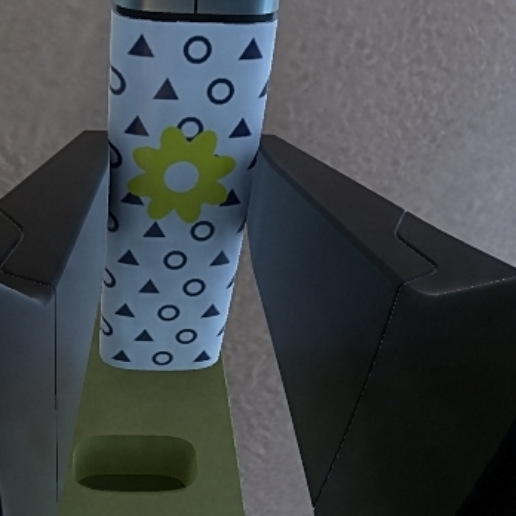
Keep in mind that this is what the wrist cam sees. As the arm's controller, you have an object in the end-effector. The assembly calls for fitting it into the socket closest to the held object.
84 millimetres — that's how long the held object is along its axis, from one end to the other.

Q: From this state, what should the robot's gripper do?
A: Move the object 2.0 mm left and 15.3 mm towards the camera. Then guide it straight in.
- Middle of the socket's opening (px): (135, 462)
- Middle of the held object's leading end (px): (158, 349)
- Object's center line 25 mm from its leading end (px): (170, 252)
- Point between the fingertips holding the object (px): (166, 163)
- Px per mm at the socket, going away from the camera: 4.2
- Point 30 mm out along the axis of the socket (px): (145, 368)
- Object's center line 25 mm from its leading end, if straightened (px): (169, 252)
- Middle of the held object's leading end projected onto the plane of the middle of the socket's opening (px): (152, 402)
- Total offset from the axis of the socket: 15.5 mm
